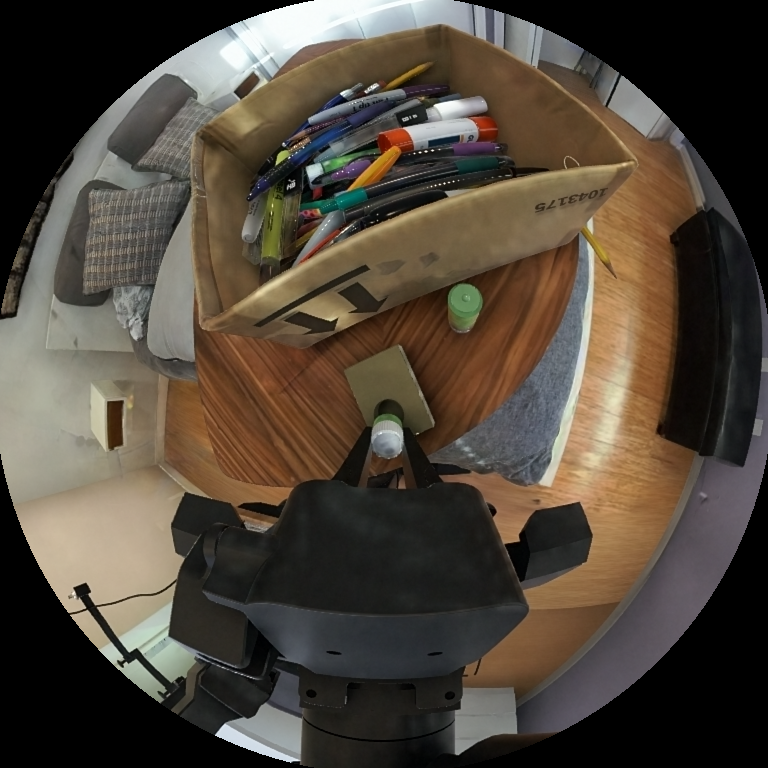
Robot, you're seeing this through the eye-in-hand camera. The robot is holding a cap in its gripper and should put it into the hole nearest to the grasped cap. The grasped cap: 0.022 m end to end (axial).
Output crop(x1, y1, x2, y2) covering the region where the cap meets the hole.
crop(340, 380, 440, 480)
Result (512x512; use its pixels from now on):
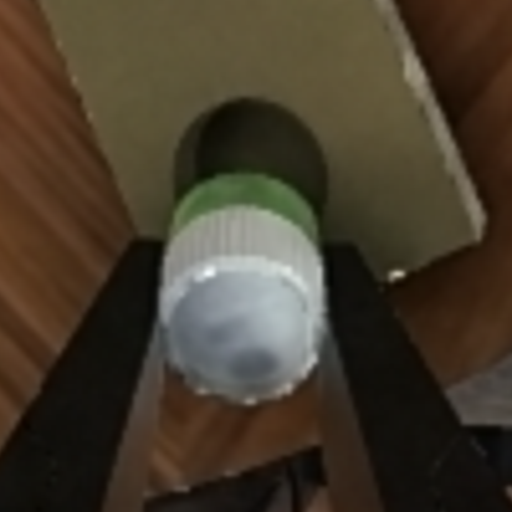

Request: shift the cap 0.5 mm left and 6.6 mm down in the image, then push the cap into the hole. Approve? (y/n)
No. That move goes the wrong way. Tilt the cap's tail end 10 deg left and 20 deg up in the image, pivoting on its leading end. Move the cap 0.5 mm left and 6.6 mm up in the image. Then push it straight in.
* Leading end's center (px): (244, 238)
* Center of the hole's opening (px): (249, 179)
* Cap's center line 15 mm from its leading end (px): (243, 306)
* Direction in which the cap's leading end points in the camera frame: [0.02, -0.39, 0.92]
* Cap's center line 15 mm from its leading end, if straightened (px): (218, 264)
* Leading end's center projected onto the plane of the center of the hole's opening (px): (253, 229)
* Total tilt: 23 deg
